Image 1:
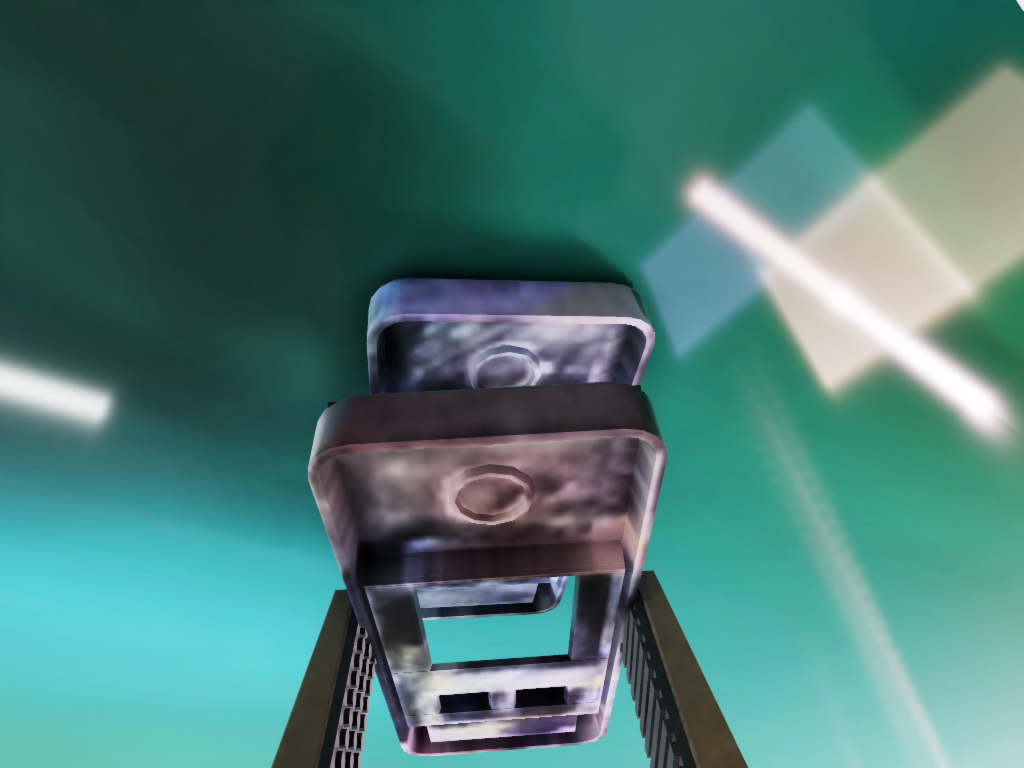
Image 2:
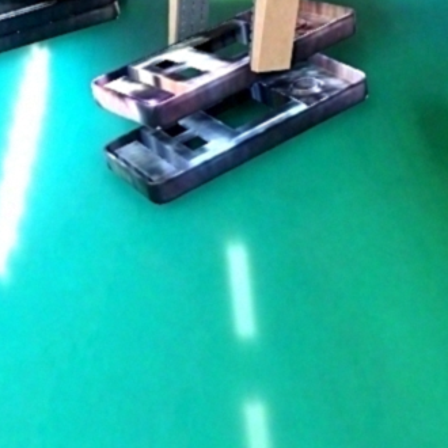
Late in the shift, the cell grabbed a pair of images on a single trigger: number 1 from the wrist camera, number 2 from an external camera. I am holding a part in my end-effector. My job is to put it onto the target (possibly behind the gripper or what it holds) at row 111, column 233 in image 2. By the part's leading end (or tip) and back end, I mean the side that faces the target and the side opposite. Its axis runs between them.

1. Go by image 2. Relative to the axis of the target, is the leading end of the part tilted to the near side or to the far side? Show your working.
If it were straight, the part would be seen about 64° from end-on
It's seen about 68° from end-on
Its back end leans 68 - 64 = 4° to the far side, so its leading end points to the near side
Final answer: Near side
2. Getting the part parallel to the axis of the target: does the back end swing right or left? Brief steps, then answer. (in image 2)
Leading end at x=227, y=68
10 mm back along its center line: x=224, y=49
If it were straight, that would be at x=223, y=50
The difference has a component of 0.8 px right
At about 2.06 px/mm, that's 0.8 / 2.06 = 0.4 mm
Its back end leans asin(0.4 / 10) = 2° that way, so its leading end points left
Final answer: Left
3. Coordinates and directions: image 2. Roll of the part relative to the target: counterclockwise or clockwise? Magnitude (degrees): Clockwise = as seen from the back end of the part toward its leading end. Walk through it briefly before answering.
Across its leading end, its midline runs from x=122, y=117 to x=322, y=23
Matched to the target, that would run from x=114, y=113 to x=332, y=25
So it's rolled about 7° counterclockwise
Final answer: Counterclockwise, 7°
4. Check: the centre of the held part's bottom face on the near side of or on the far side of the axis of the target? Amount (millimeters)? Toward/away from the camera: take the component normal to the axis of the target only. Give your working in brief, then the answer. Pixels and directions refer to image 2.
Image 2: leading end at x=227, y=68, target at x=233, y=111
Image 1: leading end at x=496, y=592, target at x=489, y=510
Let g be the gap along the axis, d the offset away from image 2's camera, and s the offset to the right in image 2
s ≈ 2.1 mm
In image 2 it looks 21.3 mm out along the axis: 0.88 g + 0.48 d = 21.3
In image 1 it looks -0.1 mm across the axis (right is positive): -0.8 d + 0.59 s = -0.1
Solving: g = 23.3 mm, d = 1.7 mm
Final answer: Far side, 1.7 mm
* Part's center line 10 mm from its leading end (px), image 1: x=498, y=634
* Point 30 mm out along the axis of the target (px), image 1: x=500, y=625
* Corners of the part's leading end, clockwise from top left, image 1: x=312, y=393, x=654, y=374, x=596, y=699, x=408, y=713
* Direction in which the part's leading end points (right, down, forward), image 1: [-0.07, -0.68, 0.73]
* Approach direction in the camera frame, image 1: [-0.11, -0.73, 0.67]
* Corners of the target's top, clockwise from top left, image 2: x=96, y=146, x=302, y=45, x=372, y=74, x=151, y=188
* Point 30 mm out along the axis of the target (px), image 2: x=221, y=58
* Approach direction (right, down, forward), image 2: [0.26, 0.87, 0.42]
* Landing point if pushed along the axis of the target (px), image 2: x=237, y=108
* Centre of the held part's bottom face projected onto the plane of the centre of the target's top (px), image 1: x=488, y=504
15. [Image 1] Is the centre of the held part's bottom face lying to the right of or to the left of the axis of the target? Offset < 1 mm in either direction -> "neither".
neither
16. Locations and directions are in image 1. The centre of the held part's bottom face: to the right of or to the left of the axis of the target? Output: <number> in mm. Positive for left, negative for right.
0.2
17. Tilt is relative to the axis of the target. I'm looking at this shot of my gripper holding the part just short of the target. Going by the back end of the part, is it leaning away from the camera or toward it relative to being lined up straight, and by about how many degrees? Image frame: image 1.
Toward the camera, 4°
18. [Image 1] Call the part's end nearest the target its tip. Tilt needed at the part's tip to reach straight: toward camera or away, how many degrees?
Toward, 4°
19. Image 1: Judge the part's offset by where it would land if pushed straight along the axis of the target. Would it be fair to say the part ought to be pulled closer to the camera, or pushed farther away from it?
pushed
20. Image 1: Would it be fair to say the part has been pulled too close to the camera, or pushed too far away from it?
pulled
